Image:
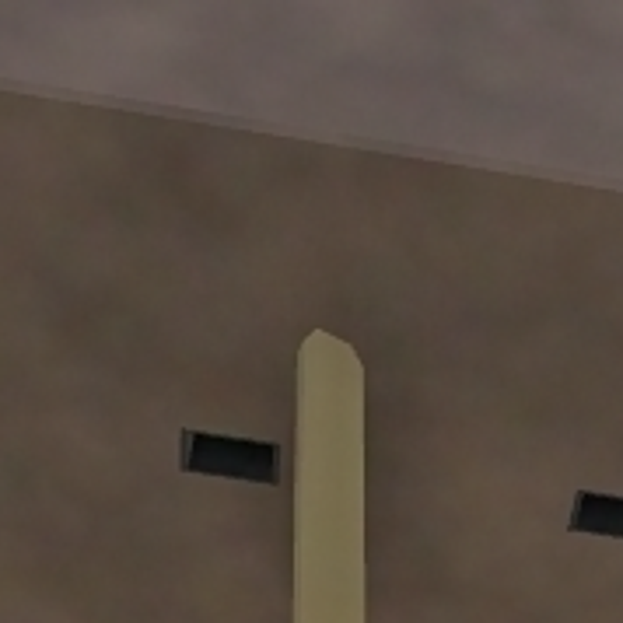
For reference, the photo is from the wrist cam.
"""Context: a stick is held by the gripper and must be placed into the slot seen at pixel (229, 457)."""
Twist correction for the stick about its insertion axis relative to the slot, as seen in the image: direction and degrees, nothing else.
counterclockwise 21°
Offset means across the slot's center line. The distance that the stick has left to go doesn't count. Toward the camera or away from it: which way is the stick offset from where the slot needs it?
Toward
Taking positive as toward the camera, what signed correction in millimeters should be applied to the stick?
-20 mm
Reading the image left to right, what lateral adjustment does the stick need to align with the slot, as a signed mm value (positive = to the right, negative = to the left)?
-7 mm
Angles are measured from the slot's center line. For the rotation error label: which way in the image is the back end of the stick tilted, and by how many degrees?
Right, 6°
